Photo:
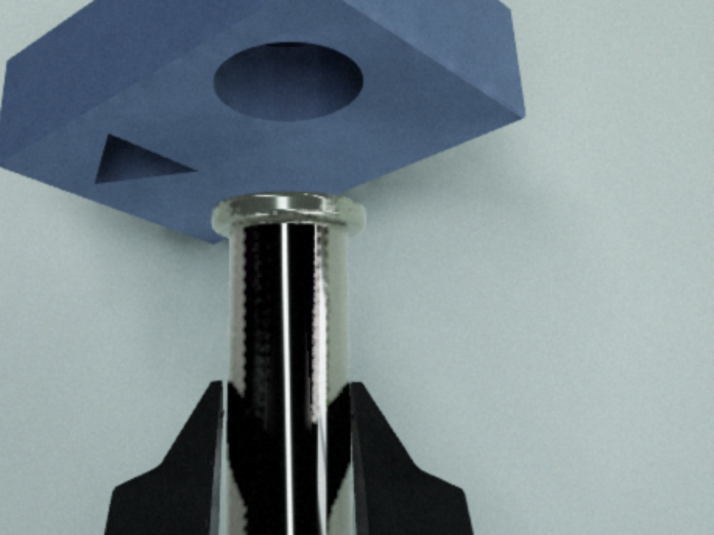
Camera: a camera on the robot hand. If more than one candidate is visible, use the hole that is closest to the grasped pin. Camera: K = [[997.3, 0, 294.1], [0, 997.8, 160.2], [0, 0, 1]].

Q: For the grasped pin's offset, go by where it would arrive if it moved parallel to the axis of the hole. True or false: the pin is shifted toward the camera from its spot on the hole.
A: True
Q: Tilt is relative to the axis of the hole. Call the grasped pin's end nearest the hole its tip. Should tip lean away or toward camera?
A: away
